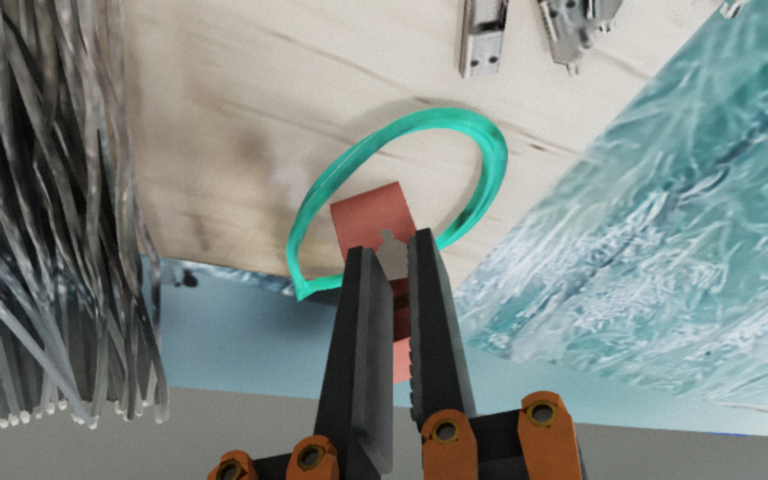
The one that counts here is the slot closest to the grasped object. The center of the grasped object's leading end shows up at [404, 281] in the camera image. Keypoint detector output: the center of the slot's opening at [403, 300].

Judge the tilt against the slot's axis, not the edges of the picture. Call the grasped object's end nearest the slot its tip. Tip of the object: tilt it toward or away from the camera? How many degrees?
Away, 18°
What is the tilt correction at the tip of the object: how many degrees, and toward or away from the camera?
18° away from the camera
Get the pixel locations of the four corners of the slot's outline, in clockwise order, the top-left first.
[383, 301], [420, 288], [424, 299], [386, 312]
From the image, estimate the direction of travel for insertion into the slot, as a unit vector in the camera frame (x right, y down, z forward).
[0.22, 0.59, 0.78]
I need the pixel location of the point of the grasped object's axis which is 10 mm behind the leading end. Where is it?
[393, 256]
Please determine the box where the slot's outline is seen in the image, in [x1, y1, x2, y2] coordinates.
[383, 288, 424, 312]
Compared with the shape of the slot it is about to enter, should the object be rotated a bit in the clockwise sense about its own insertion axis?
No
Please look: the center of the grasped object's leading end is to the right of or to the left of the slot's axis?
right
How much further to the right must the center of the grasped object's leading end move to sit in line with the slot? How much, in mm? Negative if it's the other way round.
-2
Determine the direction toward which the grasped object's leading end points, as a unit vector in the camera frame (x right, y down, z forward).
[0.33, 0.77, 0.55]
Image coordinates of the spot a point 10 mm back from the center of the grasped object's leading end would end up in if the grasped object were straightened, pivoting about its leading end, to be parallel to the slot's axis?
[397, 263]
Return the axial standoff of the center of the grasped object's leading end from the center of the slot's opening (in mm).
13
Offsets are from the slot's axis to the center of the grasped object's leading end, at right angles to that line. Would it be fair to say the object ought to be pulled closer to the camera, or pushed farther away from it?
pushed
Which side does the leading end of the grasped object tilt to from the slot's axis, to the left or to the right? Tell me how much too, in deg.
2° right
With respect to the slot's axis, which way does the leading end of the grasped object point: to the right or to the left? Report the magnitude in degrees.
2° right
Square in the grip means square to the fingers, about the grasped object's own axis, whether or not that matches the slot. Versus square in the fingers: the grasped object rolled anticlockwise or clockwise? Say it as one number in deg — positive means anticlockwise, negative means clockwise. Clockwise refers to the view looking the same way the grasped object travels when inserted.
-6
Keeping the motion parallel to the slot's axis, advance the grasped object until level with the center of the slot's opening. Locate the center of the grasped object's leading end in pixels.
[412, 303]
